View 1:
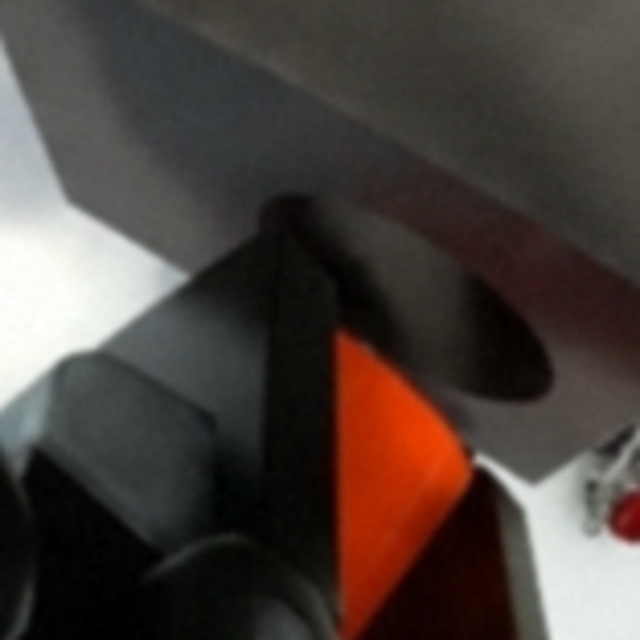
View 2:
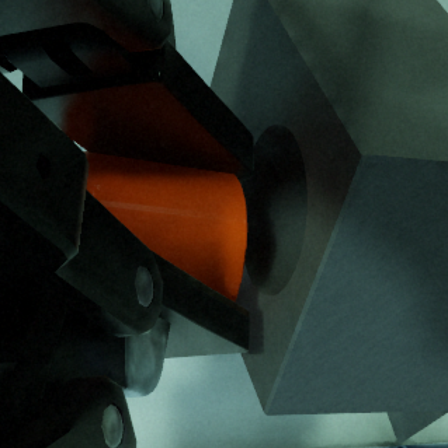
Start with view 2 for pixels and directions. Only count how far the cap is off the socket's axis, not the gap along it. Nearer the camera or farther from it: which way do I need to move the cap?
Nearer the camera.
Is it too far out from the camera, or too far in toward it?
Too far out from the camera, 6.2 mm.
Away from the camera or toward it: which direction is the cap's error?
Away from the camera.
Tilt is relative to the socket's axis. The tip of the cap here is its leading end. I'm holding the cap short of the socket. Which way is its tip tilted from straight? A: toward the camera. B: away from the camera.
A
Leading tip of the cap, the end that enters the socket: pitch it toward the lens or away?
Away
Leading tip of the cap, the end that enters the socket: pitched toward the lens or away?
Toward the lens
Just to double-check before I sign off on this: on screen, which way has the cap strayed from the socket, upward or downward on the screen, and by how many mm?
Downward, 7.4 mm
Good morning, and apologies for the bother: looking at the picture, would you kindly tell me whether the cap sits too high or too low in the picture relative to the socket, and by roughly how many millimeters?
Too low, by 7.4 mm
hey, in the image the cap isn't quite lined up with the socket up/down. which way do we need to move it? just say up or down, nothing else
up
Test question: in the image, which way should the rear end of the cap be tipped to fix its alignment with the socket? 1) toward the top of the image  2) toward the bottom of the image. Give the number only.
2
